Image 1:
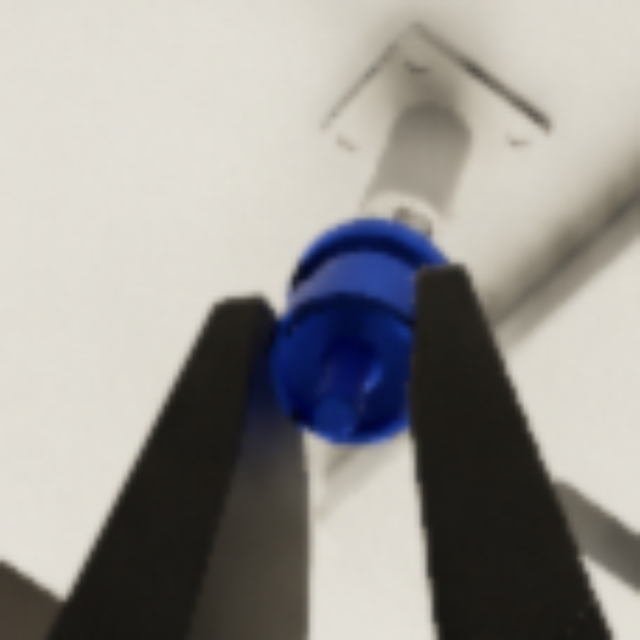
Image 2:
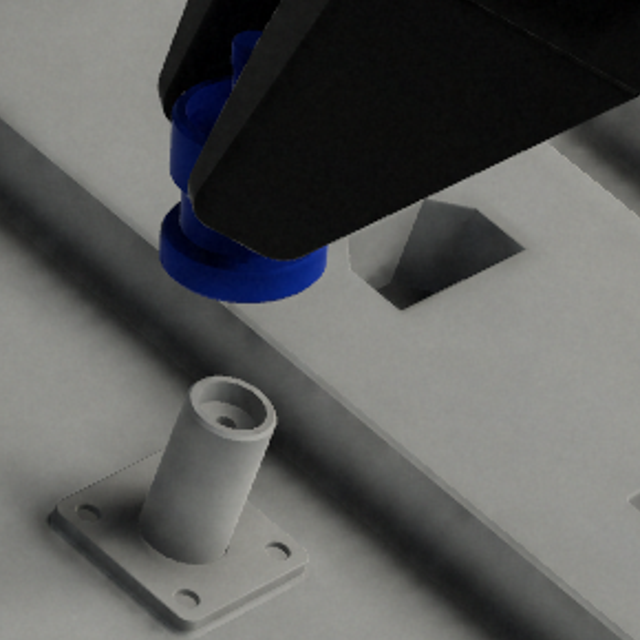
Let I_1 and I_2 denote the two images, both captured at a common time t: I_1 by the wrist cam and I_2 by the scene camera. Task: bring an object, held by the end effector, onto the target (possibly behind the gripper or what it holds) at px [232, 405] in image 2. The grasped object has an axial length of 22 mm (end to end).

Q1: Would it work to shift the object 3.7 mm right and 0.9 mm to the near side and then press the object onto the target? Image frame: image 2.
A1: Not yet. Tilt the object's back end 16° right and 3° to the near side, pivoting on its leading end. Then make that move, and guide it straight on.
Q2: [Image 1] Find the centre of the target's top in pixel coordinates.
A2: (398, 227)
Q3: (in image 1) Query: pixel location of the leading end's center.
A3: (375, 294)
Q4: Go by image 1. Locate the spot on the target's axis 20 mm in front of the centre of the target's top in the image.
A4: (346, 366)
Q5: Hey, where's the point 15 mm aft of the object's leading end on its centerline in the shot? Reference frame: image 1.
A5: (348, 373)
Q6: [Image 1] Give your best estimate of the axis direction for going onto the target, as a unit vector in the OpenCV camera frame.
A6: [0.27, -0.66, 0.70]
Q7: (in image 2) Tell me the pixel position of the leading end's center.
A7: (242, 261)
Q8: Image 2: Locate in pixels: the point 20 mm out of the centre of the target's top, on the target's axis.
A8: (300, 233)
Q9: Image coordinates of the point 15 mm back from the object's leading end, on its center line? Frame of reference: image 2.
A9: (250, 111)
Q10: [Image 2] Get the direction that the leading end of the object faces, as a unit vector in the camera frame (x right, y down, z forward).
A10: [-0.06, 0.85, 0.52]
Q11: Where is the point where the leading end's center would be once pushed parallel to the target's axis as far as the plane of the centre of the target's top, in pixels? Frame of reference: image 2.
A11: (195, 384)
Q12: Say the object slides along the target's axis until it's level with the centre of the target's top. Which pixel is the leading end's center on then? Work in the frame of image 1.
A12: (412, 197)
